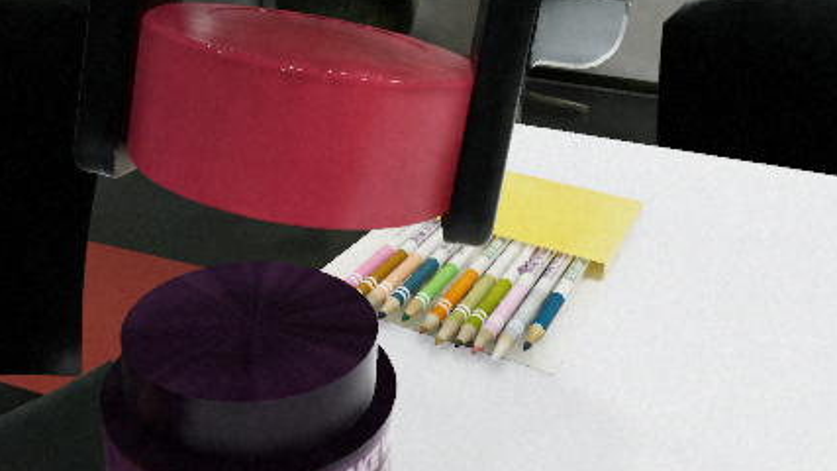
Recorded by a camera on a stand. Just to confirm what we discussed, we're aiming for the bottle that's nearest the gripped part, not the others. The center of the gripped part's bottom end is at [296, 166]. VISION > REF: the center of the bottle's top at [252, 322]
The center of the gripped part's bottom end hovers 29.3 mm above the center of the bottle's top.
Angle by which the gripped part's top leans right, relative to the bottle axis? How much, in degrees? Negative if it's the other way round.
8
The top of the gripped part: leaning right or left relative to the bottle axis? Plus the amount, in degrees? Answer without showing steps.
Right, 8°
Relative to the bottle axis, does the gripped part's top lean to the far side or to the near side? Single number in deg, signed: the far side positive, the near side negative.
4
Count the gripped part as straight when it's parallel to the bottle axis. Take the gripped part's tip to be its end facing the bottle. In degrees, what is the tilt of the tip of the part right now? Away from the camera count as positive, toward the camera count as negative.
-4°
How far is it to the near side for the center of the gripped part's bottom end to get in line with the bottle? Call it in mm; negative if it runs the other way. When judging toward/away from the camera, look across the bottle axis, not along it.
-3.0
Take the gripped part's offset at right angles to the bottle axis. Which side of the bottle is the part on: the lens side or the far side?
the lens side
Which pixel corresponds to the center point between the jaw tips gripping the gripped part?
[288, 211]
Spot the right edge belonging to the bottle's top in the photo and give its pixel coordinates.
[378, 319]
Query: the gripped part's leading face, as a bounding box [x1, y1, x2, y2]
[126, 118, 456, 231]
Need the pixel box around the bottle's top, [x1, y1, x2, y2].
[122, 261, 378, 401]
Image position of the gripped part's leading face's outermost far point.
[292, 123]
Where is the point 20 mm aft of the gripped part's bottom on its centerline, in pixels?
[317, 37]
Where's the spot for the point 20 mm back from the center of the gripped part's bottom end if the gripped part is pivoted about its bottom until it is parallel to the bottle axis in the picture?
[298, 37]
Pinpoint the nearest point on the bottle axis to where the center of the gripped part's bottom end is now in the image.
[251, 158]
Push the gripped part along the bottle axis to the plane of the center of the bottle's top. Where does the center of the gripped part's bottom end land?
[294, 331]
